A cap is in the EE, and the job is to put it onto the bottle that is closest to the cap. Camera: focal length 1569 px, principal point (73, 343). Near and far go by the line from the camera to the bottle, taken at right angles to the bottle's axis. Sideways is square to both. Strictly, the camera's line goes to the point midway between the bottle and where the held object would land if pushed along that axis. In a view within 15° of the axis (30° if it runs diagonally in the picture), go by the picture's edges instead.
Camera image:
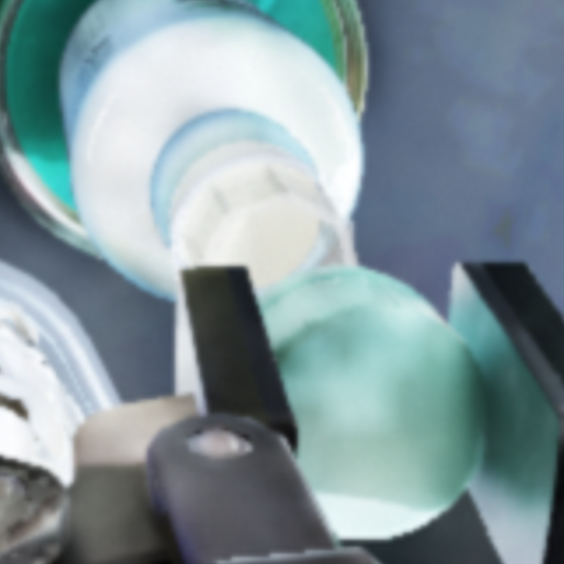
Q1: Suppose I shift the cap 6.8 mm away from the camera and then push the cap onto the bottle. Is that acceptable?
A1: Not yet. That move goes the wrong way. Tilt the cap's back end 4 degrees away from the camera, pivoting on its leading end. Move the cap 6.8 mm towards the camera. Then guide it straight on.
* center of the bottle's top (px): (278, 274)
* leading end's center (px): (332, 372)
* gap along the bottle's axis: 20.0 mm
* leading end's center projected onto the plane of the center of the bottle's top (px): (302, 319)
